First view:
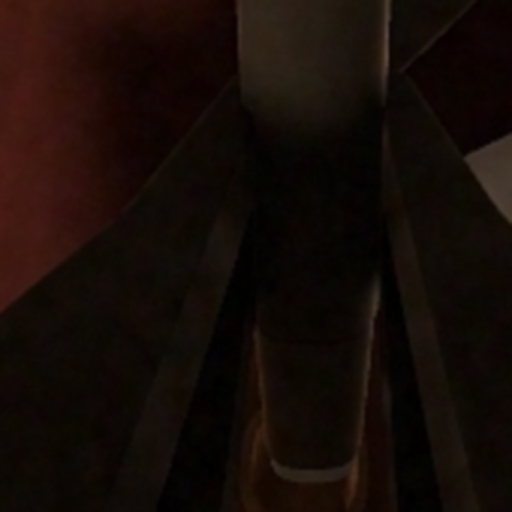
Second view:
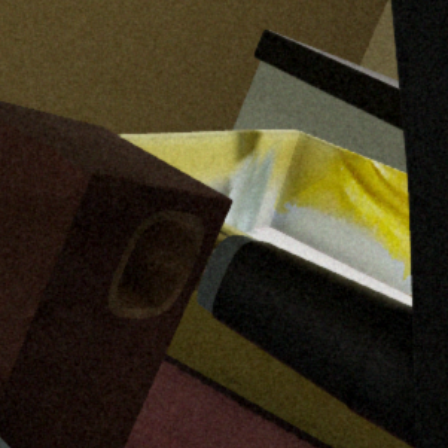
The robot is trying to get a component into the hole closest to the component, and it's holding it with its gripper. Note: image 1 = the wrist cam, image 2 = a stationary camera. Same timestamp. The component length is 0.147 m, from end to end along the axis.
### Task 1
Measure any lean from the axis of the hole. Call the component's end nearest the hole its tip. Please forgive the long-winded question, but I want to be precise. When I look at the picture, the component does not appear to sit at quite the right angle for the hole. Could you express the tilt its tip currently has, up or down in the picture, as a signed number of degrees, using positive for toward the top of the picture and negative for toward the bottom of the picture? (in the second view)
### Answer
-2.8°
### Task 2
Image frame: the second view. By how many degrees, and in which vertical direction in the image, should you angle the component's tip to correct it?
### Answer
2.8° up
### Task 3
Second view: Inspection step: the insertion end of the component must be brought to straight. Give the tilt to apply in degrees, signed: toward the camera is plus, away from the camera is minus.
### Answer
-5.0°
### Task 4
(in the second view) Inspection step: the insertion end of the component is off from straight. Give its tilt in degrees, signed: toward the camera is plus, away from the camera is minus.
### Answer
5.0°
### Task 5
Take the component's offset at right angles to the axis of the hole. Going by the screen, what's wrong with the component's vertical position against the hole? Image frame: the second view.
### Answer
It's high
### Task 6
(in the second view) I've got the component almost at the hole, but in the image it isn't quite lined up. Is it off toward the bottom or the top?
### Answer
top
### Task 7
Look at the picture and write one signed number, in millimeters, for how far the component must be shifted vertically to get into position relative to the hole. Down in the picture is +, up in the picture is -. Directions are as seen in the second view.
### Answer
+4.3 mm
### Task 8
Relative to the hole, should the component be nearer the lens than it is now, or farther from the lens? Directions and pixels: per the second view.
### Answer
Farther
